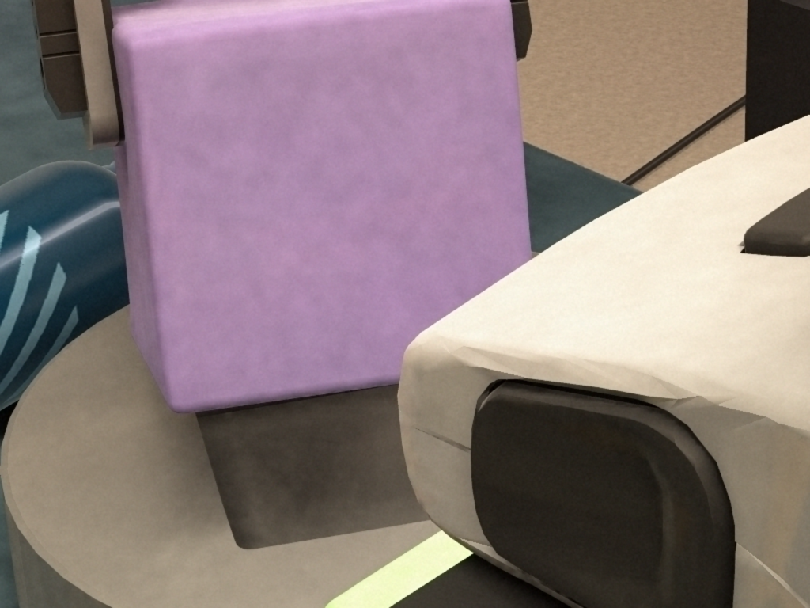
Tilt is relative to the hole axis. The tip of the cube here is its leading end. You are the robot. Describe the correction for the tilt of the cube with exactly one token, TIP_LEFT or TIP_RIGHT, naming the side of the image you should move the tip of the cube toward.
TIP_LEFT
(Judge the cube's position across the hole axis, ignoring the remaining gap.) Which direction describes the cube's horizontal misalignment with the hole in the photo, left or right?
Left
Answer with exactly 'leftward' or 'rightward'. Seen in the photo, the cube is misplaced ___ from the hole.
leftward
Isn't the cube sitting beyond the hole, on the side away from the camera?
No
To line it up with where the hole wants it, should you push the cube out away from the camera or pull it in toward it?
Push out
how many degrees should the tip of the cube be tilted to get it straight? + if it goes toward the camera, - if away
-18°
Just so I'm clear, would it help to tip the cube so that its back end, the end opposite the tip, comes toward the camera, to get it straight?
Yes
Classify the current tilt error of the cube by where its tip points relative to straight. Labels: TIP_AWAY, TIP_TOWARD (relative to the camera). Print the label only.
TIP_TOWARD
